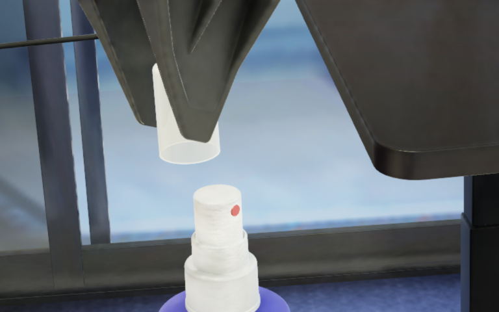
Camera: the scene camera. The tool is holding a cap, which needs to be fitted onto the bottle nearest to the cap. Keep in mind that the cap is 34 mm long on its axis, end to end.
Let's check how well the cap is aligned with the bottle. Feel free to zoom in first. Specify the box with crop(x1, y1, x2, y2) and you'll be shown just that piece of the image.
crop(100, 80, 260, 240)
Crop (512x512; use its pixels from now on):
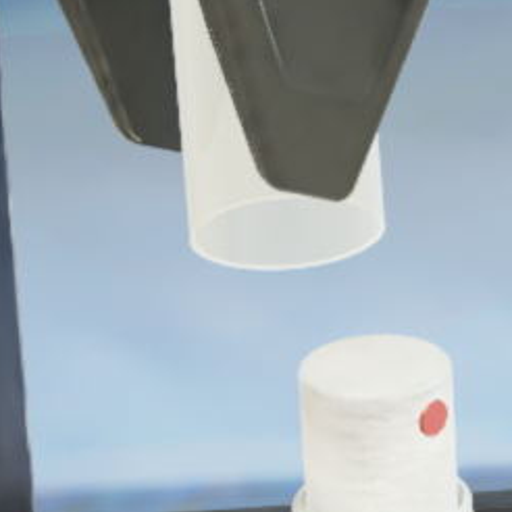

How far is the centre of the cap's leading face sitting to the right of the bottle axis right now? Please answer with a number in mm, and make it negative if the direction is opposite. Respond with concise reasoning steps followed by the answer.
Bottom at (287, 232), bottle at (374, 362)
Gap along the axis ≈ 13.6 mm
Pushed straight on, it lands at (295, 342)
Its miss has a component of 78.1 px to the left
Scale that way ≈ 8.79 px/mm
Offset = 78.1 / 8.79 = 8.9 mm
So: -8.9

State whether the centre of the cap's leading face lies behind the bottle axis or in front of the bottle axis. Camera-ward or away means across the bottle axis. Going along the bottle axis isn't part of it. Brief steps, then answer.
Bottom at (287, 232), bottle at (374, 362)
Gap along the axis ≈ 13.6 mm
Pushed straight on, it lands at (295, 342)
Its miss has a component of 25.6 px away from the viewer
Scale that way ≈ 3.55 px/mm
Offset = 25.6 / 3.55 = 7.2 mm
So: behind
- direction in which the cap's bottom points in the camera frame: [0.06, 0.92, 0.38]
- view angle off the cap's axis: 68°
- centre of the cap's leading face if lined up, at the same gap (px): (367, 251)
